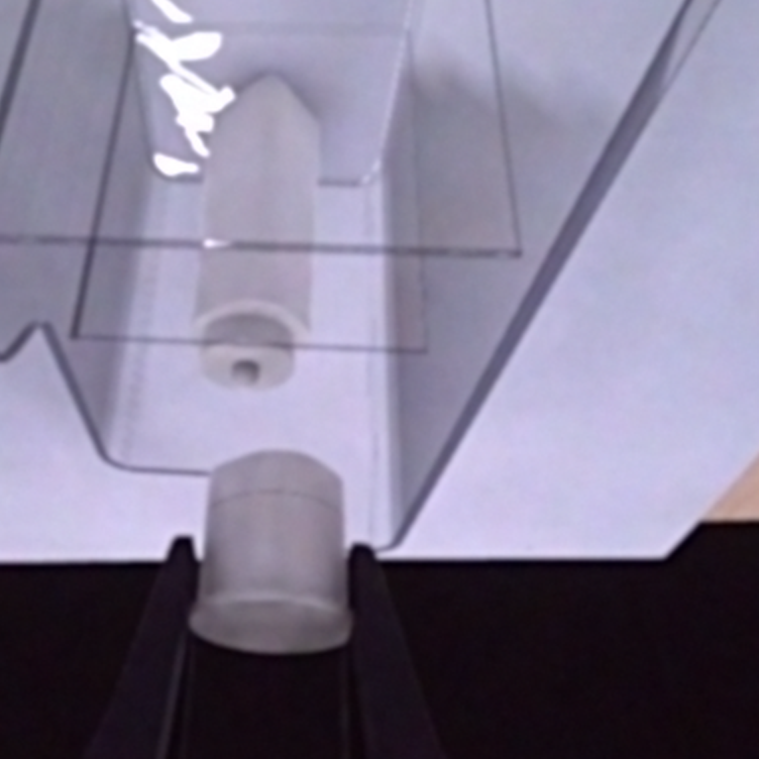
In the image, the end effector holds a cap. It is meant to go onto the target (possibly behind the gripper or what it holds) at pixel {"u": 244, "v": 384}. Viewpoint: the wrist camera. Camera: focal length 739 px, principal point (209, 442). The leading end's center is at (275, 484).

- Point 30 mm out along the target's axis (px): (234, 531)

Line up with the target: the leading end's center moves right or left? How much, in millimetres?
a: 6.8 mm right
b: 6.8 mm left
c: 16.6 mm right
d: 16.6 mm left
b
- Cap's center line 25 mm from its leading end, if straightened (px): (268, 625)
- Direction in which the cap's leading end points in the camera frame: [0.07, -0.85, 0.53]

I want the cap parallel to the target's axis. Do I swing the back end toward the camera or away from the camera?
Away

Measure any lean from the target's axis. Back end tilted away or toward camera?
toward

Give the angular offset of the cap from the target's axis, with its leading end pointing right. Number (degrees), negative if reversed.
-0.7
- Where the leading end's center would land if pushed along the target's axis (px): (280, 380)
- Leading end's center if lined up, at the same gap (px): (237, 486)

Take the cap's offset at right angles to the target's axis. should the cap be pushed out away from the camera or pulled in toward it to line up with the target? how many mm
pushed out away from the camera, 2.0 mm
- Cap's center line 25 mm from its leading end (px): (271, 621)
